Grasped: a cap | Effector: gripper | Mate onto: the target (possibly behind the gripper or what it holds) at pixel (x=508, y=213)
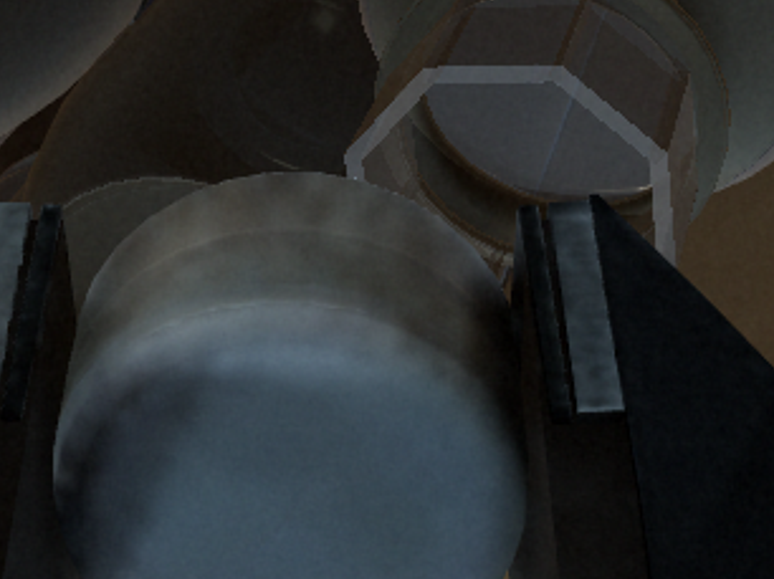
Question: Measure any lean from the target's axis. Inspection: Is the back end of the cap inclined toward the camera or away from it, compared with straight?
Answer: The back end is inclined 5.7° toward the camera.

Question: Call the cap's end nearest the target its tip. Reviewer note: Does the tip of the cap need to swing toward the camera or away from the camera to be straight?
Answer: The tip needs to swing 5.7° toward the camera.

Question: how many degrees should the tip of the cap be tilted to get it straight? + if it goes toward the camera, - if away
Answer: +5.7°

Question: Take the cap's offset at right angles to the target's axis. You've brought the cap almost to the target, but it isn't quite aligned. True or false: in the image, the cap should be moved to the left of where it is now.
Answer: False

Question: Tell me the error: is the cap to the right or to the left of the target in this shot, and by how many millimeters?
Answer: To the left, 9.7 millimeters

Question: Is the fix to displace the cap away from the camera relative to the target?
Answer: No

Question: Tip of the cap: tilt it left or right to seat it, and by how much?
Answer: Right by 13.5°

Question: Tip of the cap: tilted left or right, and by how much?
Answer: Left by 13.5°
